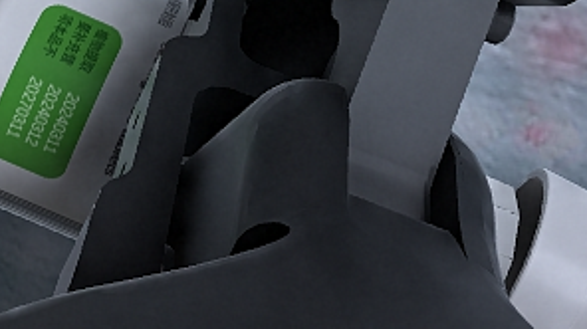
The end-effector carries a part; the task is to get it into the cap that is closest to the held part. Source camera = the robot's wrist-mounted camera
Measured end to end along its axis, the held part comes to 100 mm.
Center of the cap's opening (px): (499, 258)
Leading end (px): (475, 262)
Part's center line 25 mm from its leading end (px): (356, 210)
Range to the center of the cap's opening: 19.3 cm
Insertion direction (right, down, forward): [0.89, 0.45, -0.11]
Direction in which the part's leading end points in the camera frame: [0.91, 0.40, 0.04]
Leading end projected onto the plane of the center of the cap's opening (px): (492, 270)
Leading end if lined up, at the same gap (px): (483, 249)

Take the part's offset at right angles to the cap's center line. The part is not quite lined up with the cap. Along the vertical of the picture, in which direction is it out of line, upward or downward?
Downward

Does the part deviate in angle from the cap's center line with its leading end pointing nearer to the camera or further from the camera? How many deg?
Further, 8.2°

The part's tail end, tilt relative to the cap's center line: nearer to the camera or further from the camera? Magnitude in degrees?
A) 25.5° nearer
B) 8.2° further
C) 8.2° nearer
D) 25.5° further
C
